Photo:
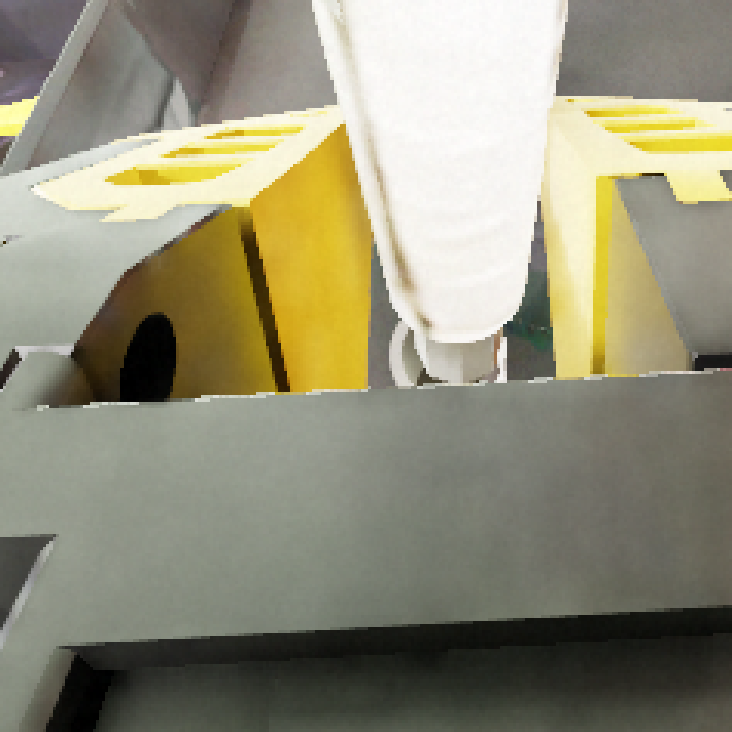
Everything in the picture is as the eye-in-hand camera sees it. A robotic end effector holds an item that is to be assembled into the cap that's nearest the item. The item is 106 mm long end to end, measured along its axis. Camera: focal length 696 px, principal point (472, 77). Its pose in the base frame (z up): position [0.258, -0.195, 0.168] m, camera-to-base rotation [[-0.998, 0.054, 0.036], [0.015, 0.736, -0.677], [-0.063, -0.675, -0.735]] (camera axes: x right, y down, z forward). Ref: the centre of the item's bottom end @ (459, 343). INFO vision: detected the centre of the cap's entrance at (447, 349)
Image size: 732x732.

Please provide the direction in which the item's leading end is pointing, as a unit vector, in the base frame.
[0.05, 0.10, -0.99]

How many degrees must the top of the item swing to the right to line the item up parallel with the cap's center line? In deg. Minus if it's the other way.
-4

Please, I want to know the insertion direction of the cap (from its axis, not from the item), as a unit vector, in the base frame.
[0.00, 0.00, -1.00]

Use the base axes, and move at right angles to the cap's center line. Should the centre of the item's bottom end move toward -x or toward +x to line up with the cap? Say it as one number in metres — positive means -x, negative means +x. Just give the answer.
-0.0026

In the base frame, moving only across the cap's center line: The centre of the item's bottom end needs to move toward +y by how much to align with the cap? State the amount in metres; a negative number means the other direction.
0.0004

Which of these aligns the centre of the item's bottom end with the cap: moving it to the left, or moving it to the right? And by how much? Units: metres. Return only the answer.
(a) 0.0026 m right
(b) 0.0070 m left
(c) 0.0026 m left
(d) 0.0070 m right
c

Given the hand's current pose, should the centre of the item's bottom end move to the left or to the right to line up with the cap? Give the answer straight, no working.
left

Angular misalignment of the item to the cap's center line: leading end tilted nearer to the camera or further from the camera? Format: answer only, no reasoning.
nearer

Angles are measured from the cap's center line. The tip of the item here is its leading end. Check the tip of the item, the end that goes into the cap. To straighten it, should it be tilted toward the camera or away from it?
Away from it

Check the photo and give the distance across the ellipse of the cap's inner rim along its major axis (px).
95 px

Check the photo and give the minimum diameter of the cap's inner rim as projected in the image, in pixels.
90 px

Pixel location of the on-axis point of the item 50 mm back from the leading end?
(451, 181)

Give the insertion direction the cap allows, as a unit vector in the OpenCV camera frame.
[0.06, 0.67, 0.74]

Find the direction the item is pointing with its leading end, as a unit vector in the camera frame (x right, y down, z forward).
[0.01, 0.75, 0.66]

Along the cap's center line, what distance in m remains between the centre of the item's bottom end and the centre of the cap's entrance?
0.0021 m

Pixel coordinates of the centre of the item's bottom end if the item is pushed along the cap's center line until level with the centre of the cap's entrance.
(460, 347)

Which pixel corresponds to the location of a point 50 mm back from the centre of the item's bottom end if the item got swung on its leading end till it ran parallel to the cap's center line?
(433, 210)
